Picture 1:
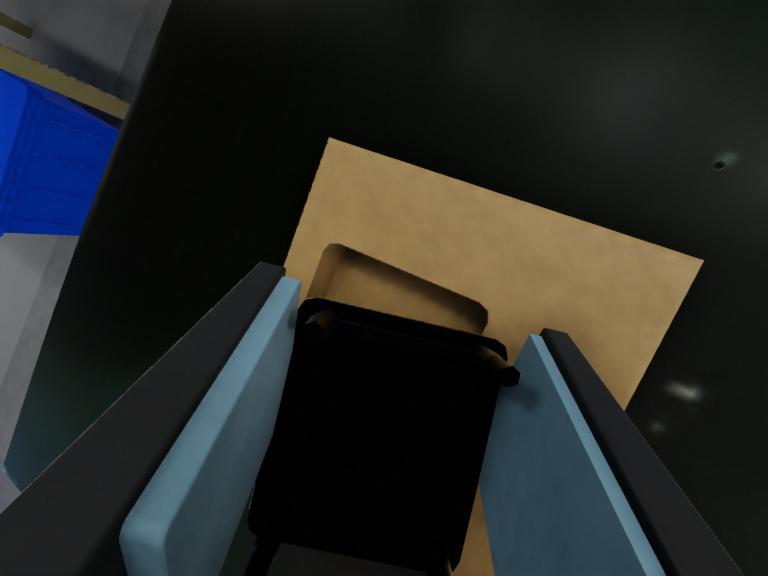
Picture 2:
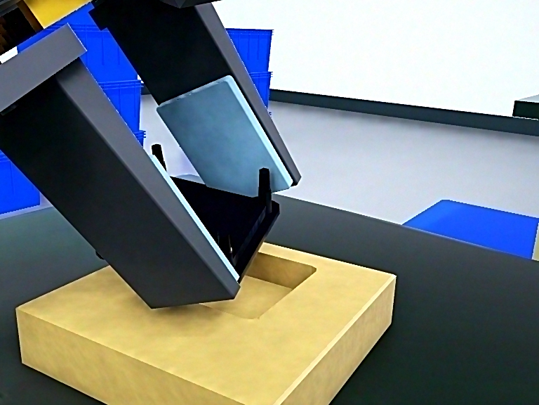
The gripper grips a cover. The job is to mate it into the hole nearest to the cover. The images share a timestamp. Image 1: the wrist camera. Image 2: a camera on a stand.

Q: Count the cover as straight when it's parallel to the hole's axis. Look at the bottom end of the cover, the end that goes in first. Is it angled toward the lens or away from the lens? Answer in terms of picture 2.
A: away

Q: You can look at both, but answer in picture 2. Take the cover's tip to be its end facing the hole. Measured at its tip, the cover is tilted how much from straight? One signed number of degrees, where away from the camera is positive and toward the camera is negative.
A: +21°

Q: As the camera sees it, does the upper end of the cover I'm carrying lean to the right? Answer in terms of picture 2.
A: No

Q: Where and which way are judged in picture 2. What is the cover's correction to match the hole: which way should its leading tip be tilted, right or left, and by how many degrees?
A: Left, 4 degrees

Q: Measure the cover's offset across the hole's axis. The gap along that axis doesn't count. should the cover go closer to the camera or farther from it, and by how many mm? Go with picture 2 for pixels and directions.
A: farther from the camera, 6.7 mm

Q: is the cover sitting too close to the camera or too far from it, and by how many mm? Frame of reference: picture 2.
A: too close to the camera, 6.7 mm

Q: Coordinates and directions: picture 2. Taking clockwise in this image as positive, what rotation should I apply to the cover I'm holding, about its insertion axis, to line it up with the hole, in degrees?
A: +9°

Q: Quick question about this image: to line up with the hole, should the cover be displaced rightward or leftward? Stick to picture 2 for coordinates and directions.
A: It should be displaced rightward.

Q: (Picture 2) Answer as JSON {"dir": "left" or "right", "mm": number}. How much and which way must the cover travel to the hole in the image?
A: {"dir": "right", "mm": 10.8}

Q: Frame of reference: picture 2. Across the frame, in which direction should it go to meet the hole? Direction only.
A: right
